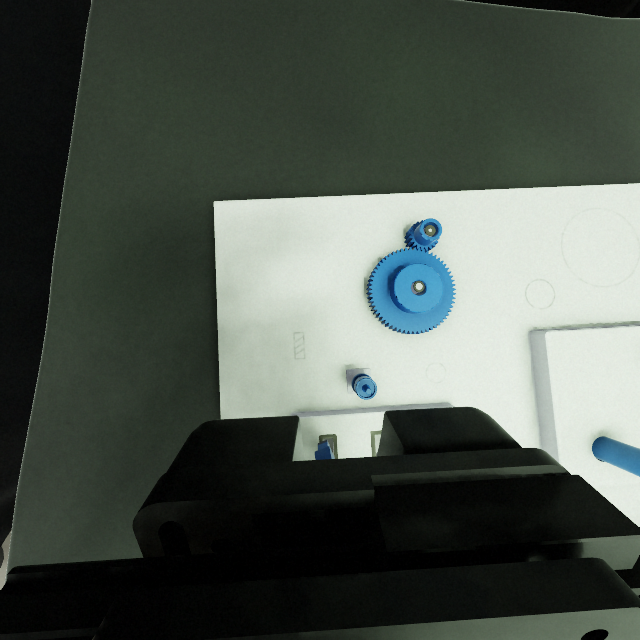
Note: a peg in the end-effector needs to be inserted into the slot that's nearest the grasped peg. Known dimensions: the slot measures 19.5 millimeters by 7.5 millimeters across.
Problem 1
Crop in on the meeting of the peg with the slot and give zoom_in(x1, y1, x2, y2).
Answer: zoom_in(280, 390, 380, 490)
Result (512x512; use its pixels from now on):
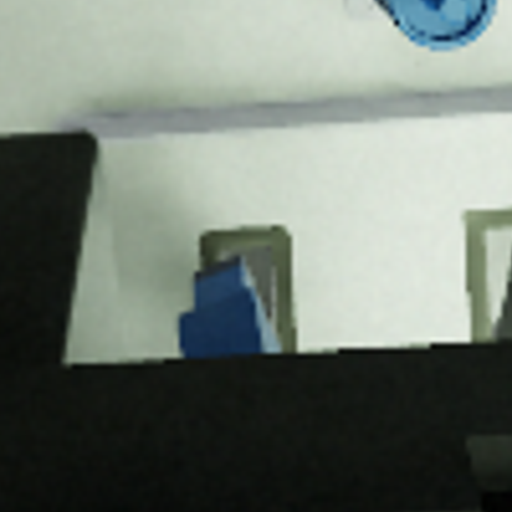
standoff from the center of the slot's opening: 11.8 mm

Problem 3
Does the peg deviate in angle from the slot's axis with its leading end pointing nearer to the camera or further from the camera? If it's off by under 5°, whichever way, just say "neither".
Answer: nearer

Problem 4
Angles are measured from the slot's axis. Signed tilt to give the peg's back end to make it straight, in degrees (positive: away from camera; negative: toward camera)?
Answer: -8°
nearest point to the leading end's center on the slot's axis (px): (255, 367)

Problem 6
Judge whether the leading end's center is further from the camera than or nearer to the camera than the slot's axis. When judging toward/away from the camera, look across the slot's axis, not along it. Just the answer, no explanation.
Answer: nearer
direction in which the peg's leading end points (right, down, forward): [-0.02, -0.09, 1.00]
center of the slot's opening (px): (249, 322)

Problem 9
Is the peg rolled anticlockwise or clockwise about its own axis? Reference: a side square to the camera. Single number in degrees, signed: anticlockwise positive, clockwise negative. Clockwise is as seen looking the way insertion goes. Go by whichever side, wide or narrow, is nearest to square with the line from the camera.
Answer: 18

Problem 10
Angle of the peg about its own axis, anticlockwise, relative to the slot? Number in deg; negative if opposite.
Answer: 19
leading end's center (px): (244, 328)
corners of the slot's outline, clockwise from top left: (217, 249), (273, 245), (282, 395), (225, 399)
